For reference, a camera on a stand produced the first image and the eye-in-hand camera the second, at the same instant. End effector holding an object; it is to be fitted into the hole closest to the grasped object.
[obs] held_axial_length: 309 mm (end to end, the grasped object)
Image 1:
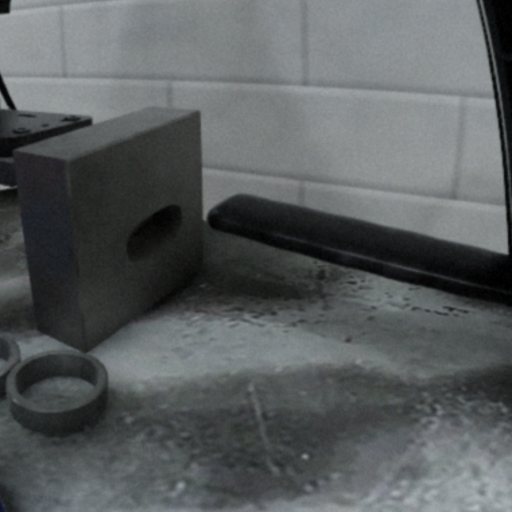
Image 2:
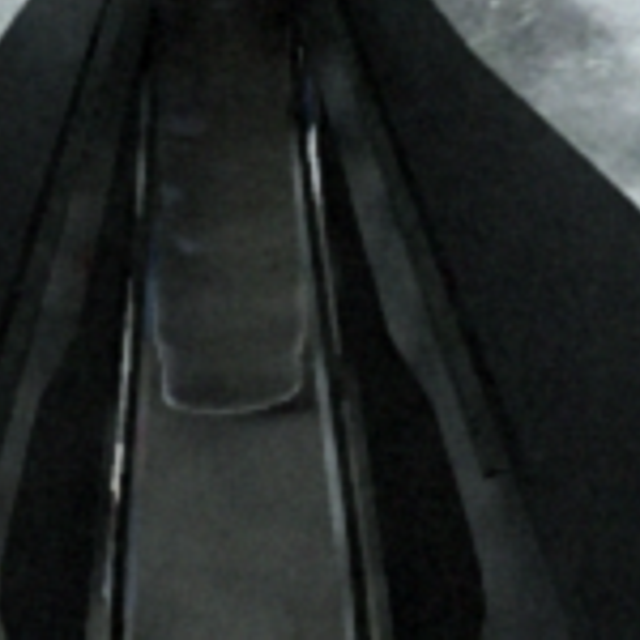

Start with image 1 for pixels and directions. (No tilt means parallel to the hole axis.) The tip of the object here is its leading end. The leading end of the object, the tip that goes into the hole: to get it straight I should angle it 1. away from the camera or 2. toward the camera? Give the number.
1
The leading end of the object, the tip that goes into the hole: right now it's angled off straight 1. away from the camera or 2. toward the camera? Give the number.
2
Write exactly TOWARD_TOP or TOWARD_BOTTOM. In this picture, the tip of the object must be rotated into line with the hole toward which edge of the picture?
TOWARD_BOTTOM
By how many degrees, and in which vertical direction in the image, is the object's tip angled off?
3° up
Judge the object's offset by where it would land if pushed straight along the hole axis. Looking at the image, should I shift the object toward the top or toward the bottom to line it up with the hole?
Shift it toward the bottom of the image.
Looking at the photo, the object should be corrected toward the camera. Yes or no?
Yes
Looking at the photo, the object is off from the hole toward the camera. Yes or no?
No
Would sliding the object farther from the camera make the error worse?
Yes
